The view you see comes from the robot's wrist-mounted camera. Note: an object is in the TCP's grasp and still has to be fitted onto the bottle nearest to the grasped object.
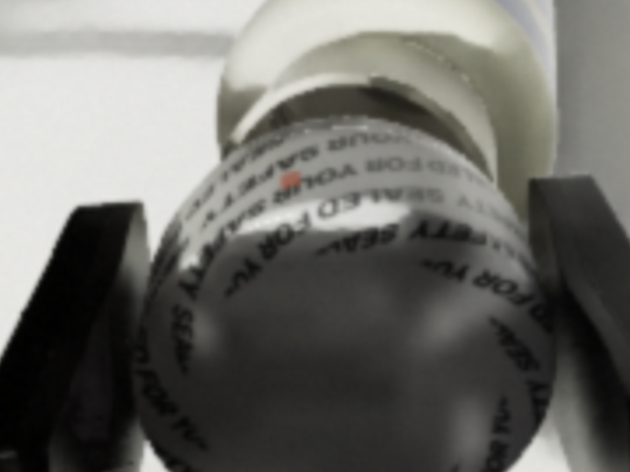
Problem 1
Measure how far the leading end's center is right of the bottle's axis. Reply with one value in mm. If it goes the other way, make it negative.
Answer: +0.9

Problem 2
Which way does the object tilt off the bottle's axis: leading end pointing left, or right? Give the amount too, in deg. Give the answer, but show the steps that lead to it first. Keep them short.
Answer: Leading end at (343, 266)
10 mm back along its center line: (345, 330)
If it were straight, that would be at (325, 320)
The difference has a component of 22.0 px right
At about 10.11 px/mm, that's 22.0 / 10.11 = 2.2 mm
Its rear end leans asin(2.2 / 10) = 13° that way, so its leading end points left
Answer: left, 13°

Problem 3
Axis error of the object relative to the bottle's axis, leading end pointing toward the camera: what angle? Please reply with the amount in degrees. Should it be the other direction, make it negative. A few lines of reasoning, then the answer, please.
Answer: Leading end at (343, 266)
10 mm back along its center line: (345, 330)
If it were straight, that would be at (325, 320)
The difference has a component of 4.0 px away from the camera
At about 8.77 px/mm, that's 4.0 / 8.77 = 0.5 mm
Its rear end leans asin(0.5 / 10) = 3° that way, so its leading end points toward the camera
Answer: +3

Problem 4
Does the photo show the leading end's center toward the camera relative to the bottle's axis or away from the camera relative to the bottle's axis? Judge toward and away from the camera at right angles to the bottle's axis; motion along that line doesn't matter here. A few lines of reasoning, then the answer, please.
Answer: Leading end at (343, 266), bottle at (354, 208)
Gap along the axis ≈ 7.3 mm
Pushed straight on, it lands at (354, 232)
Its miss has a component of 21.7 px away from the camera
Scale that way ≈ 7.81 px/mm
Offset = 21.7 / 7.81 = 2.8 mm
Answer: away
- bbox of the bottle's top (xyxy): [214, 73, 499, 336]
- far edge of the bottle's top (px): (314, 327)
